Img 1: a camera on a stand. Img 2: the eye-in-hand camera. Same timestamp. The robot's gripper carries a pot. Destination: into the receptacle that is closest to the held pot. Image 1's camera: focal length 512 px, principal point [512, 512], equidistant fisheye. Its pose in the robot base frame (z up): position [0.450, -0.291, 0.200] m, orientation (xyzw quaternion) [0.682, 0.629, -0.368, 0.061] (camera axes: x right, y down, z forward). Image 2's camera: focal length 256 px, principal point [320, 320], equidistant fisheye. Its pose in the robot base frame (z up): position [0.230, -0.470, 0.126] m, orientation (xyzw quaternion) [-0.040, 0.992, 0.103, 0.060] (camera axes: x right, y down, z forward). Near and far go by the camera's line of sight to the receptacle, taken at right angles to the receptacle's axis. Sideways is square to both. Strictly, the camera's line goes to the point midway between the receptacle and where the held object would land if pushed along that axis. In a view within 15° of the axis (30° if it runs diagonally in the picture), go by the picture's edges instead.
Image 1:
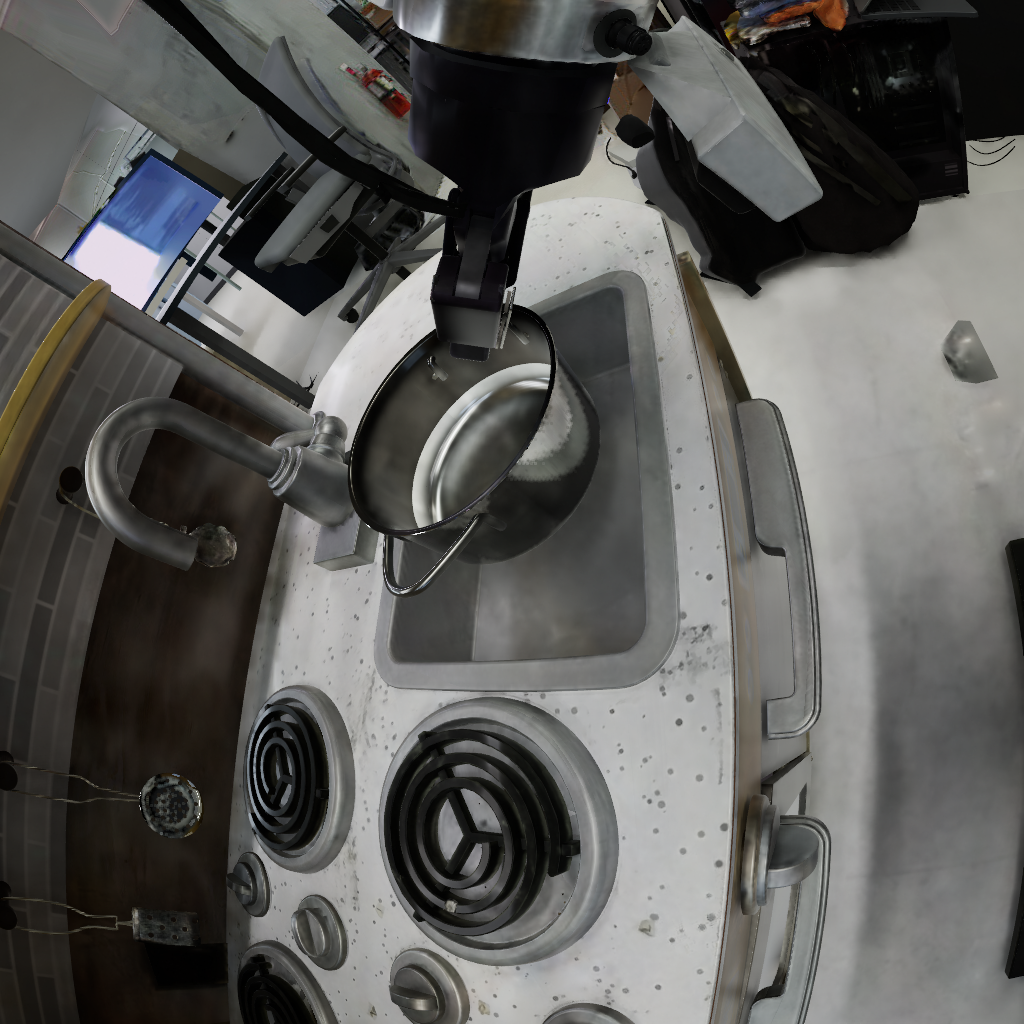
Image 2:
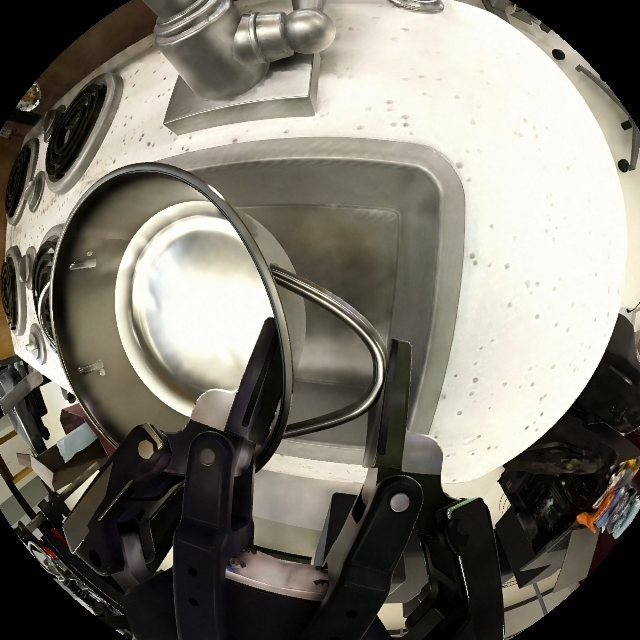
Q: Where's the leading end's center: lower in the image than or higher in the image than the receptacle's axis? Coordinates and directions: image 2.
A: lower

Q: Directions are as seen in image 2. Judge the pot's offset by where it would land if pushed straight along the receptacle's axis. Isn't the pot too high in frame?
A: No

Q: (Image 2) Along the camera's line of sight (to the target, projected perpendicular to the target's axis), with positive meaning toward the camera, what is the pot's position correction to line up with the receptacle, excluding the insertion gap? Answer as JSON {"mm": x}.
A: {"mm": 9}

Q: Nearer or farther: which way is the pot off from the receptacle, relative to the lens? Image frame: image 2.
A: Farther

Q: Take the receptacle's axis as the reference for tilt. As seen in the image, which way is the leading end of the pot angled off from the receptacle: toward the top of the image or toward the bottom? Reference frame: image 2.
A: top
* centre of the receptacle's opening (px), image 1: [507, 461]
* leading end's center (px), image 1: [510, 467]
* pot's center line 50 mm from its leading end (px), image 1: [452, 420]
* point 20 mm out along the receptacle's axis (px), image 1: [486, 444]
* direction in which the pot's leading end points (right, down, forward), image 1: [0.56, 0.39, 0.73]
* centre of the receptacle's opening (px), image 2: [218, 305]
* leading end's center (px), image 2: [203, 314]
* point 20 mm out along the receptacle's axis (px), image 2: [198, 311]
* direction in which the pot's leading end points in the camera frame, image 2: [0.12, -0.23, 0.97]
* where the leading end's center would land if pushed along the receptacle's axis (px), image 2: [206, 313]
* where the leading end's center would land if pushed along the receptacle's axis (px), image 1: [514, 470]
